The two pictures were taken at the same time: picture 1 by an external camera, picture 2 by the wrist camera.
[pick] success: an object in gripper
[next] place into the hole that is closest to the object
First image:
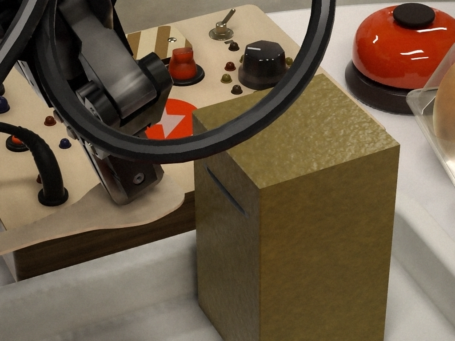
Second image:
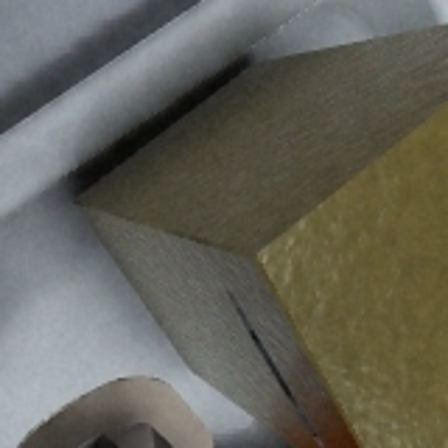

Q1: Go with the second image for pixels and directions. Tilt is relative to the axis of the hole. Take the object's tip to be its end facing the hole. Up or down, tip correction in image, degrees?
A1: Down 4°
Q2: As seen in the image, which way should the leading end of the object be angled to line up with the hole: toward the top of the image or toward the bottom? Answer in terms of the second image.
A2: bottom
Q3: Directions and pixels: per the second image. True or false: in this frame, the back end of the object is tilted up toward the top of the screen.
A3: False
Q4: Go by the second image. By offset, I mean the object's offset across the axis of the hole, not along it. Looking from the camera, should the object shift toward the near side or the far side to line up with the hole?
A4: Far side
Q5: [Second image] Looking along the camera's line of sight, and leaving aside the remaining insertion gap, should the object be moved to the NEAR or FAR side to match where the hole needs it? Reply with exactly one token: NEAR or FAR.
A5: FAR
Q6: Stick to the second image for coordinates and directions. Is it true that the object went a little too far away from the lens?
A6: No
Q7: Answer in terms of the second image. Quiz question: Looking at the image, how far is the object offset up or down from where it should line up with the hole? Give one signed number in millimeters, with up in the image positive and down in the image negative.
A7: +6 mm
